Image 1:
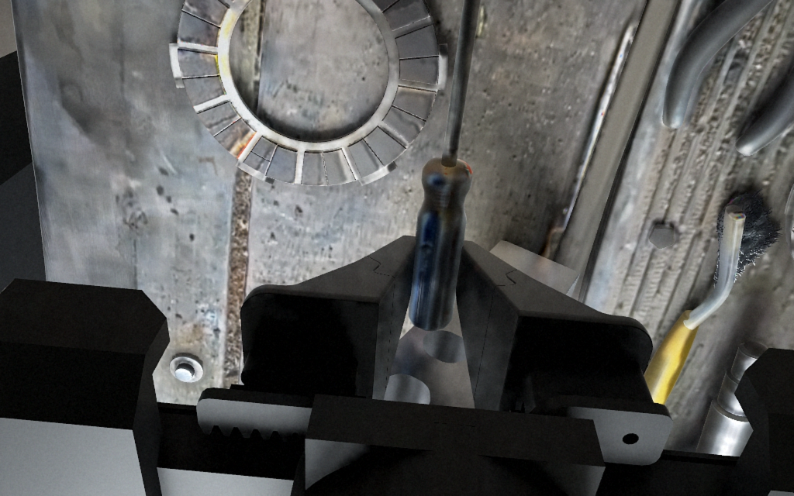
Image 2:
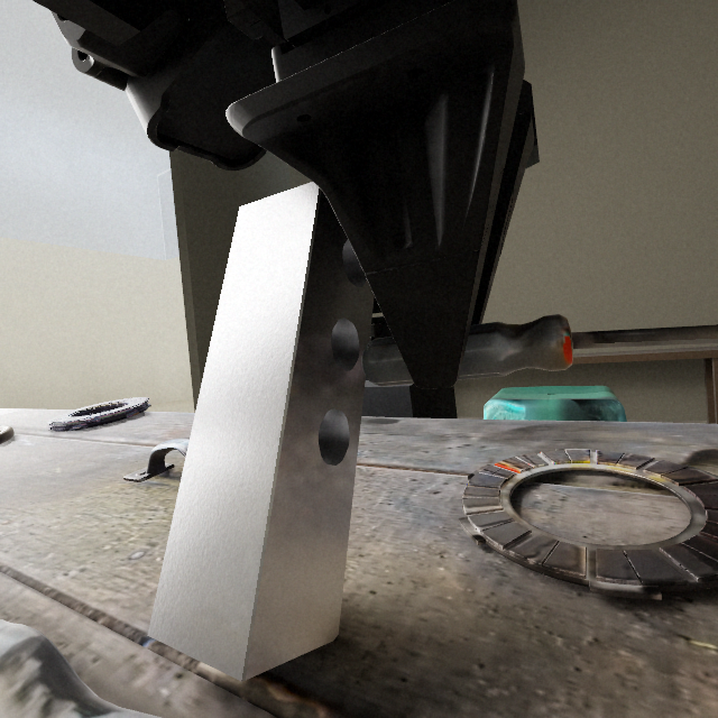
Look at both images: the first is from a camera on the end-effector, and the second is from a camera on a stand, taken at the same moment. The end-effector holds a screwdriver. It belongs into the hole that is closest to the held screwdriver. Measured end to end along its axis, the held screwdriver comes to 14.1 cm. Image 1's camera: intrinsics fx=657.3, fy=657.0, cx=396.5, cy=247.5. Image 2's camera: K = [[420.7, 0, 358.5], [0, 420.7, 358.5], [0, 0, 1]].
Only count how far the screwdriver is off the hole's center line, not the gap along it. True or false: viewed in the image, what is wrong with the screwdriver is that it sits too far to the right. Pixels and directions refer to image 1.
False

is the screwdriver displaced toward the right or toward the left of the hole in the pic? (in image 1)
toward the left

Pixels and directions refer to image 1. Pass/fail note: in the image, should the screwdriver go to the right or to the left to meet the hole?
To the right

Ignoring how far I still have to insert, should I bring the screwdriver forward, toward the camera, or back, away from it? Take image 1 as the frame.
I should bring it forward.

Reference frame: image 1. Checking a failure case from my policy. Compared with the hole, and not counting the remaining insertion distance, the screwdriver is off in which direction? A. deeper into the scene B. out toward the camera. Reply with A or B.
A

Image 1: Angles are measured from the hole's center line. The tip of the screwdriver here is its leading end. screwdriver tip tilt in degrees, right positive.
6
